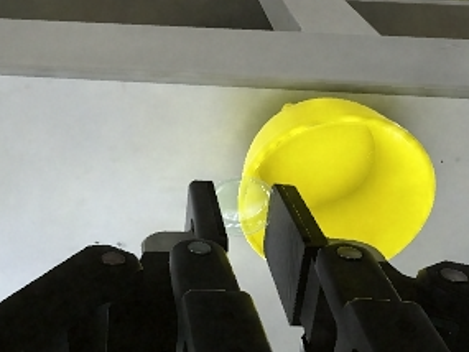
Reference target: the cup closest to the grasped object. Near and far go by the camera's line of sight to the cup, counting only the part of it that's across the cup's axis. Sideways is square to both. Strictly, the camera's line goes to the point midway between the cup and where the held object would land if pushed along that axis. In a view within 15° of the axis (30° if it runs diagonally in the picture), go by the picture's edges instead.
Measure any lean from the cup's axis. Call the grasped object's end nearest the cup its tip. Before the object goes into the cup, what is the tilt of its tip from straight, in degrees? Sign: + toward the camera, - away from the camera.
+7°

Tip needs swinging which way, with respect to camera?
Away from the camera.

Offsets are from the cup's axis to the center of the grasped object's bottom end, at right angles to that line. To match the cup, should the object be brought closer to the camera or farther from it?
Farther

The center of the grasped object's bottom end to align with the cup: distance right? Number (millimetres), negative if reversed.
25.6

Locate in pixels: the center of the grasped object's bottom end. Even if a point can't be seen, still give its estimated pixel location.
(238, 200)

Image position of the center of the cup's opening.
(334, 203)

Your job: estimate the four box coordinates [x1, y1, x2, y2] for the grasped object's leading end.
[204, 172, 273, 225]

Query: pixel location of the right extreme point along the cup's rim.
(428, 177)

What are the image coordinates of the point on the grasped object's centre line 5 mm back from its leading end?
(240, 211)

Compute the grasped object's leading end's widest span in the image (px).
68 px

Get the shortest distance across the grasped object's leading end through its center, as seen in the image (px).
52 px

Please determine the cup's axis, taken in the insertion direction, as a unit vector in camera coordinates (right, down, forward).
[0.08, -0.49, 0.87]

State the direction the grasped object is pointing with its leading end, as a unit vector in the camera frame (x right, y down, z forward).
[0.05, -0.60, 0.80]

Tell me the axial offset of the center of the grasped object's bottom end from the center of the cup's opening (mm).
17.5 mm

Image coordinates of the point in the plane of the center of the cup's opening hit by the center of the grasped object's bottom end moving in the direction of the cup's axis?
(233, 170)
